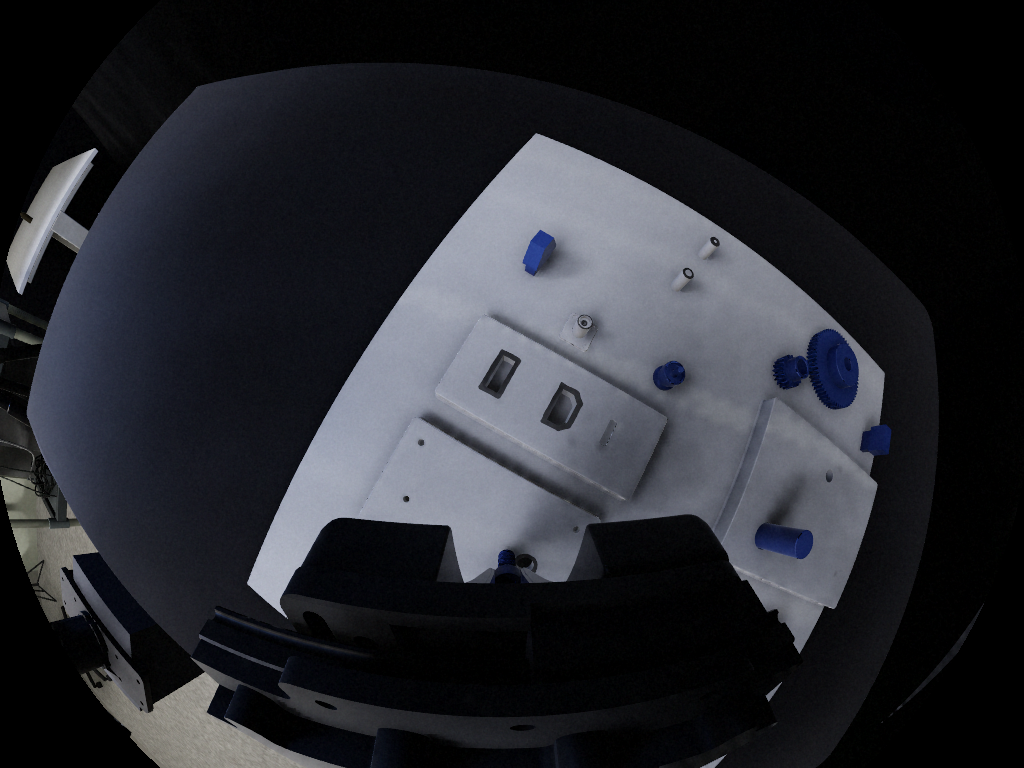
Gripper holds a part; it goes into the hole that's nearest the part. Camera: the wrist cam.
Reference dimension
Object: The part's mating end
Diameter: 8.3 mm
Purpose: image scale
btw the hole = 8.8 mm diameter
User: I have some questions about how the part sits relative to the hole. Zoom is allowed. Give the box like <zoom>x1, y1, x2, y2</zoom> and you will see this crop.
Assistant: <zoom>450, 530, 550, 630</zoom>
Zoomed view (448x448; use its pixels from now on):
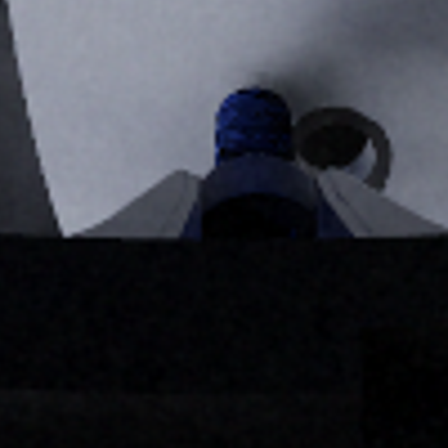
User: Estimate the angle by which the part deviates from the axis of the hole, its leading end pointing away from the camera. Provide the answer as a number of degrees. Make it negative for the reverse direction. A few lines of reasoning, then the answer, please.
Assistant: Leading end at [253, 116]
20 mm back along its center line: [256, 205]
If it were straight, that would be at [257, 169]
The difference has a component of 37.6 px farther from the camera
At about 9.14 px/mm, that's 37.6 / 9.14 = 4.1 mm
Its tail end leans asin(4.1 / 20) = 12° that way, so its leading end points closer to the camera
So: -12
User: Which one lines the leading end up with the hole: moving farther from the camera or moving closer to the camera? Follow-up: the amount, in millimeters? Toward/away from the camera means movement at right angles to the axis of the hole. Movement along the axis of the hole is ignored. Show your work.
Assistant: Leading end at [253, 116], hole at [336, 159]
Gap along the axis ≈ 1.2 mm
Pushed straight in, it lands at [253, 113]
Its miss has a component of 57.8 px closer to the camera
Scale that way ≈ 8.21 px/mm
Offset = 57.8 / 8.21 = 7.0 mm
So: Farther, 7.0 mm
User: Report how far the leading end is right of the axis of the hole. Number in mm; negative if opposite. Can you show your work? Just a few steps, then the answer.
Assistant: Leading end at [253, 116], hole at [336, 159]
Gap along the axis ≈ 1.2 mm
Pushed straight in, it lands at [253, 113]
Its miss has a component of 74.4 px left
Scale that way ≈ 8.92 px/mm
Offset = 74.4 / 8.92 = 8.3 mm
So: -8.3
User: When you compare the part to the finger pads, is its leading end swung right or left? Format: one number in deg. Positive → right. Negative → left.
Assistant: 0
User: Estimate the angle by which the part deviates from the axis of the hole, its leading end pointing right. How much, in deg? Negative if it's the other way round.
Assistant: 2
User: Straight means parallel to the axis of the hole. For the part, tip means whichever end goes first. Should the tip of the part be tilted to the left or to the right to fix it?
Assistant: The tip should be tilted to the left.
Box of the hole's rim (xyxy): [296, 123, 375, 194]
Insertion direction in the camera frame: [-0.03, 0.20, 0.98]
